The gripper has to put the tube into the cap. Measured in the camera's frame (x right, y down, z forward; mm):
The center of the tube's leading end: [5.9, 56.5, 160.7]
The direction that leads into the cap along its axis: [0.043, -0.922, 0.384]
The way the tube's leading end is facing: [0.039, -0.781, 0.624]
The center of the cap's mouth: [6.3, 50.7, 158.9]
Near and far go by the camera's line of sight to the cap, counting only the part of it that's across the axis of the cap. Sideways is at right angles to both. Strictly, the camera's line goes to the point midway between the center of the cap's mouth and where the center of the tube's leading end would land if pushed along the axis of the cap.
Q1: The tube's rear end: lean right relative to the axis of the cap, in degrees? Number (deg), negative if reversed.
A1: 1

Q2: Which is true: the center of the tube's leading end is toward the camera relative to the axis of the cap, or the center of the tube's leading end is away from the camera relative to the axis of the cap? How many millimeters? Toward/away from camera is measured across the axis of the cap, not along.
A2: 3.8 mm away

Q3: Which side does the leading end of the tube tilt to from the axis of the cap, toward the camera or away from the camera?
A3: Away
